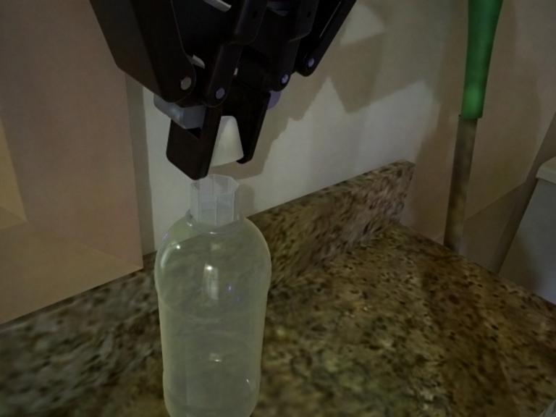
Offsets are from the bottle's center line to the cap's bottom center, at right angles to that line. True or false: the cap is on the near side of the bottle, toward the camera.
False
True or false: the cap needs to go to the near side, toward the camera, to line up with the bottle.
True
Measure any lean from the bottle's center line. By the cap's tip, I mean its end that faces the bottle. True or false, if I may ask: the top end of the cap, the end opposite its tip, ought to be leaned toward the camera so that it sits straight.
True
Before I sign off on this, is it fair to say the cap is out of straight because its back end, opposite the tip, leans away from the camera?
Yes
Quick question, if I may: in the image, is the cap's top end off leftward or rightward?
It is off 12° leftward.
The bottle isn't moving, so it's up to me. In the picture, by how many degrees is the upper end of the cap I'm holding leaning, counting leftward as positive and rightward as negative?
12°
